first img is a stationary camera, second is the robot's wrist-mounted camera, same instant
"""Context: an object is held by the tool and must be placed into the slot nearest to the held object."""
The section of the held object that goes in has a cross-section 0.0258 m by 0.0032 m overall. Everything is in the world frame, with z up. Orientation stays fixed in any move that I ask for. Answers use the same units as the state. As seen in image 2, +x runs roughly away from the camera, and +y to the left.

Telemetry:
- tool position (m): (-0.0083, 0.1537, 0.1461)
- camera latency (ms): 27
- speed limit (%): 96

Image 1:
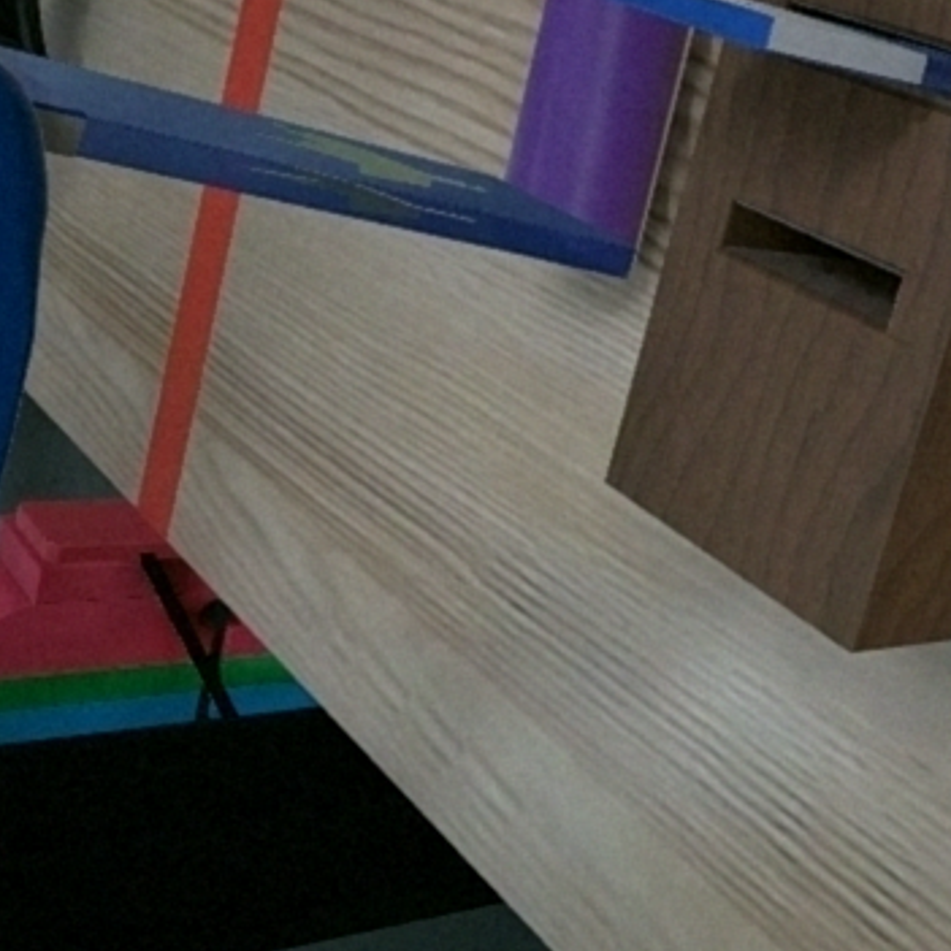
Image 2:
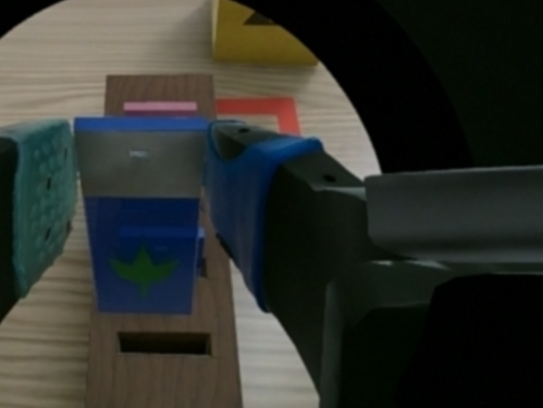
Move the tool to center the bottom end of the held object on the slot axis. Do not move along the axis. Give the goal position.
(-0.0078, 0.1488, 0.1461)
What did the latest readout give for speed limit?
96%
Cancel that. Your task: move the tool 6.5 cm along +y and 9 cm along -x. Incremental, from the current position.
(-0.0900, 0.0650, 0.0000)
